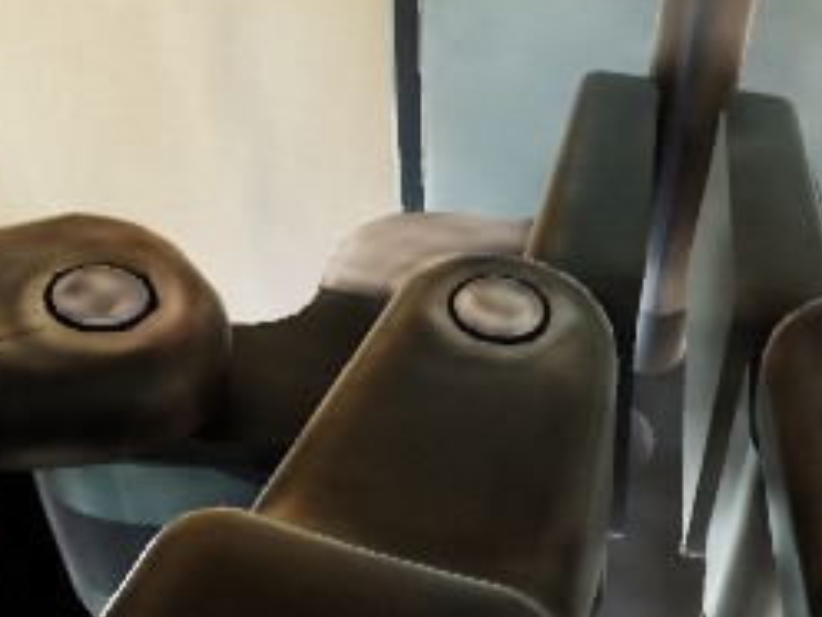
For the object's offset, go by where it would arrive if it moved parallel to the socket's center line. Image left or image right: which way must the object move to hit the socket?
Image left
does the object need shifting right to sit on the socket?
no
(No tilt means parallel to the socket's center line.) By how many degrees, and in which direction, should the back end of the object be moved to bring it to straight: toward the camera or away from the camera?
13°, toward the camera
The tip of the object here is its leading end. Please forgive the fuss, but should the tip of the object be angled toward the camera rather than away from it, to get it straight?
No
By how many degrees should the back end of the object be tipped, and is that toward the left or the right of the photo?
11°, toward the left.
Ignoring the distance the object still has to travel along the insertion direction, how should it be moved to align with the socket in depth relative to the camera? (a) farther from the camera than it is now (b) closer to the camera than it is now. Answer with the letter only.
b
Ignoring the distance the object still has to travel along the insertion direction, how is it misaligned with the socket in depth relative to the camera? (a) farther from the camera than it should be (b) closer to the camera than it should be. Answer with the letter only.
a
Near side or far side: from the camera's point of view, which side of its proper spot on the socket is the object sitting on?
Far side
